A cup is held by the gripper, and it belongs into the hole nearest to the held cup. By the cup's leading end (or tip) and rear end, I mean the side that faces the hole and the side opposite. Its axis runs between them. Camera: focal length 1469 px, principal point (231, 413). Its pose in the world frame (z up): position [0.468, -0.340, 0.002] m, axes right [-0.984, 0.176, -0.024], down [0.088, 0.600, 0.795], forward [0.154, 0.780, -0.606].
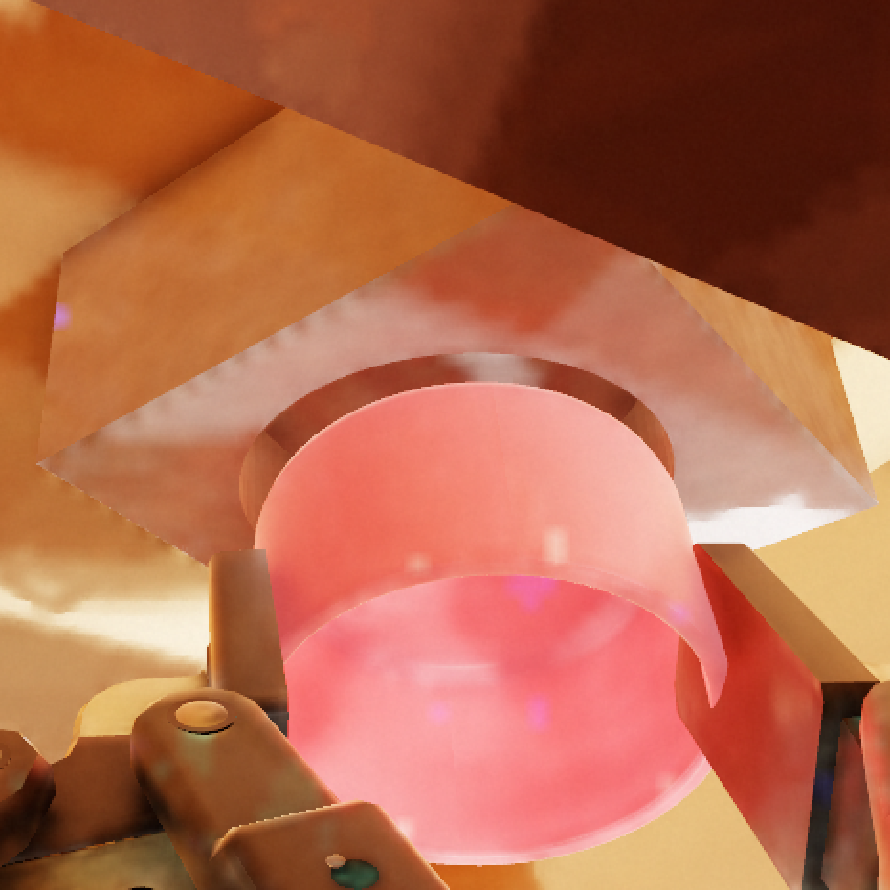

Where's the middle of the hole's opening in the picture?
(453, 489)

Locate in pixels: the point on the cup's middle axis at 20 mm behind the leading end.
(477, 653)

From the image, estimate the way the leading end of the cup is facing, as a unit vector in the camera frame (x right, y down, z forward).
[0.04, -0.65, 0.76]

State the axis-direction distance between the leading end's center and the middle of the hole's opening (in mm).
6.6

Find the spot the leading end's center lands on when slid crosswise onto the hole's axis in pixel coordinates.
(456, 532)

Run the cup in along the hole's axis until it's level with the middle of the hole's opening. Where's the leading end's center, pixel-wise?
(460, 488)

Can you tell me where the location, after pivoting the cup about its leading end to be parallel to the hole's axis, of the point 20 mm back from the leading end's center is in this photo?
(476, 674)

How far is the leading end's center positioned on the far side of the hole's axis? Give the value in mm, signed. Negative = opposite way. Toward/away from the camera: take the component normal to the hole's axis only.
-0.3

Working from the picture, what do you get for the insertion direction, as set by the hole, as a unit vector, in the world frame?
[0.00, 0.00, -1.00]

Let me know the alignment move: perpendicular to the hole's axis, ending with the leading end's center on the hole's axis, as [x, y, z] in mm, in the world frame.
[0.9, 0.3, 0.0]

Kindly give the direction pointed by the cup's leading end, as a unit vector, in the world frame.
[0.02, 0.22, -0.98]

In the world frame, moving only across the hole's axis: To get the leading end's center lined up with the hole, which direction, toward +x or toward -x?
+x

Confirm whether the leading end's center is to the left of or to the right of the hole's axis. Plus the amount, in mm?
0.9 mm right

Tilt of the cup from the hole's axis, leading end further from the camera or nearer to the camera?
Further

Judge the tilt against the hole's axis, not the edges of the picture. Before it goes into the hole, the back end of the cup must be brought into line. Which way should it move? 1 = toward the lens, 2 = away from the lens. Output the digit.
2
